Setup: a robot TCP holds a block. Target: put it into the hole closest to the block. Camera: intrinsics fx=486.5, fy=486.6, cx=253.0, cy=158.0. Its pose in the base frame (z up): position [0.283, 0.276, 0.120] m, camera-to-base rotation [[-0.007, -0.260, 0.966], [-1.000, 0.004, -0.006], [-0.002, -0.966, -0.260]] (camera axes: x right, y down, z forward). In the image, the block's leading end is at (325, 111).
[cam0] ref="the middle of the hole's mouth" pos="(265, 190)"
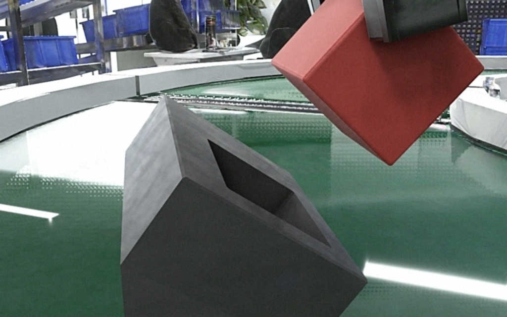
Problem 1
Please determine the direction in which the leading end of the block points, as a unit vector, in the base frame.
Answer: [-0.09, 0.68, -0.73]
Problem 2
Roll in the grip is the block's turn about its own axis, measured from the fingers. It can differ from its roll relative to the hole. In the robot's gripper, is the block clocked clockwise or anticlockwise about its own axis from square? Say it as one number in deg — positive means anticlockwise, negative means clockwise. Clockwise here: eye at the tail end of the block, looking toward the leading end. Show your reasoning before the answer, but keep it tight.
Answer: Across its leading end, its midline runs from (283, 69) to (364, 148)
Square in the fingers, that would run from (281, 69) to (367, 150)
So it's rolled about 7° anticlockwise
Final answer: 7
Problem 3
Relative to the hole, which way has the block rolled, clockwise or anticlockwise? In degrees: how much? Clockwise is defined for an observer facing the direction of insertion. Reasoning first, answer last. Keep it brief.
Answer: Across its leading end, its midline runs from (283, 69) to (364, 148)
Matched to the hole, that would run from (284, 70) to (362, 147)
So it's rolled about 4° clockwise
Final answer: clockwise, 4°
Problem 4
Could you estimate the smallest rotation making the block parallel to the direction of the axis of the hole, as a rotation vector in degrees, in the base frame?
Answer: [-7, -3, -2]
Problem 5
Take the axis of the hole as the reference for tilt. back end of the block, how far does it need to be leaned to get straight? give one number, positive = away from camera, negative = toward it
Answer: -5°
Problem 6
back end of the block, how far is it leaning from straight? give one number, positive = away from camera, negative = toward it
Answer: +5°
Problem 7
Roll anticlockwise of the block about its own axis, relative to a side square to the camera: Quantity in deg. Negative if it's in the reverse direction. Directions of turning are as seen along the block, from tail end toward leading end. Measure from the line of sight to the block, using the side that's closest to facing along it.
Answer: 23
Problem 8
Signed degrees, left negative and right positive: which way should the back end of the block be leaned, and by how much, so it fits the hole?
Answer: -6°
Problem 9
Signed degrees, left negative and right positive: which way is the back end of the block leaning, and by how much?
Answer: +6°
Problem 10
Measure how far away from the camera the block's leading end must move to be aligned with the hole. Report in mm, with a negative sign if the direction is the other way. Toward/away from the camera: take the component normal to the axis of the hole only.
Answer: -0.4
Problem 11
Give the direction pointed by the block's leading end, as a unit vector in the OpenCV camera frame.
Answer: [-0.67, 0.73, 0.10]
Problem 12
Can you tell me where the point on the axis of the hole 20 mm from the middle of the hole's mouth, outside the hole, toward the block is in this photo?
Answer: (306, 136)
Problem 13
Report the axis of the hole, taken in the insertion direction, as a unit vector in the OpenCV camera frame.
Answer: [-0.58, 0.79, 0.18]
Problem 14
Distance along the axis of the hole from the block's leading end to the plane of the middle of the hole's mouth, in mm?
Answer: 29.1 mm
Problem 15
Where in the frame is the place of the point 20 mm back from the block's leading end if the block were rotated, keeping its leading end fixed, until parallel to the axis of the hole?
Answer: (369, 53)
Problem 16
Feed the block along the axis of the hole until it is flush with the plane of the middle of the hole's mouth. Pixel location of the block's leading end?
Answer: (266, 189)
